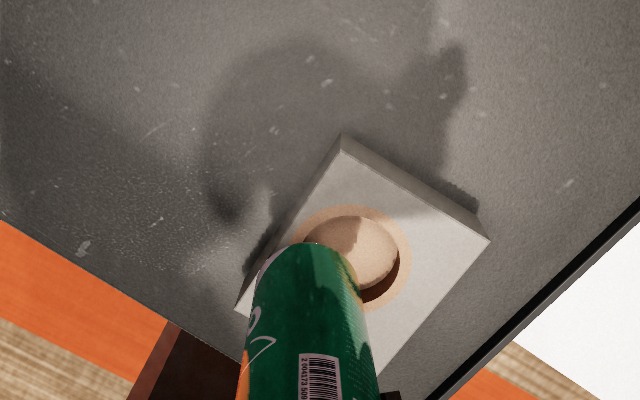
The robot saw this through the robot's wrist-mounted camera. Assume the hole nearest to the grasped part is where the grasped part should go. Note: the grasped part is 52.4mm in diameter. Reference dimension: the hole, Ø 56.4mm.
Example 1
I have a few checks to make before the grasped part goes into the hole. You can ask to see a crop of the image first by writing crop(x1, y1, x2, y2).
crop(160, 120, 440, 400)
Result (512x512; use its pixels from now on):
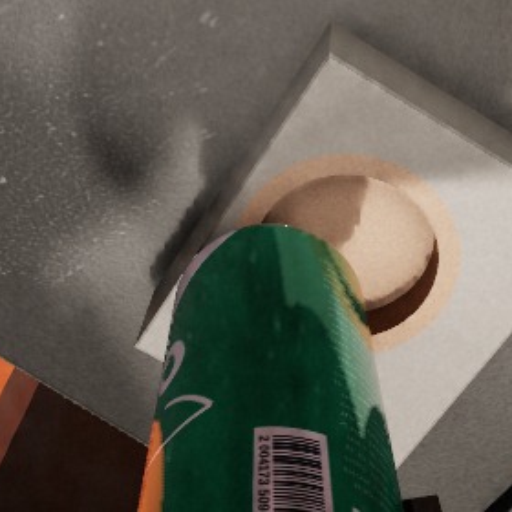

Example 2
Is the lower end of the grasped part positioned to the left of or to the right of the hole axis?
left

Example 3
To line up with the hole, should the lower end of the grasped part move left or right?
right

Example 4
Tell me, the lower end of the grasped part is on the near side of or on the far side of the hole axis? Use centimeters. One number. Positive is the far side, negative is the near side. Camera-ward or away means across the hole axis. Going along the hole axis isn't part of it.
0.11

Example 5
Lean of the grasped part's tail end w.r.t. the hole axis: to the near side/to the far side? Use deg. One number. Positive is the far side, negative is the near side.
-1

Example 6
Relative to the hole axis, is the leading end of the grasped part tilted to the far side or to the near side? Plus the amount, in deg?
far side, 1 degree

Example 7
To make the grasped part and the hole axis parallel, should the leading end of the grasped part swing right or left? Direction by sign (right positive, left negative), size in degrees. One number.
4

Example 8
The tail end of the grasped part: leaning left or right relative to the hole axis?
right
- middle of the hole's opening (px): [345, 259]
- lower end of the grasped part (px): [269, 296]
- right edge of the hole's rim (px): [438, 265]
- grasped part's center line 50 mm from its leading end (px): [270, 401]
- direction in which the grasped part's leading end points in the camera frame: [-0.03, -0.35, 0.93]
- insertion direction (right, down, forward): [0.05, -0.37, 0.93]
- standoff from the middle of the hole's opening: 2.23 cm
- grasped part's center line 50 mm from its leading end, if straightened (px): [254, 405]
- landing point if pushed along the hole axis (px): [274, 258]
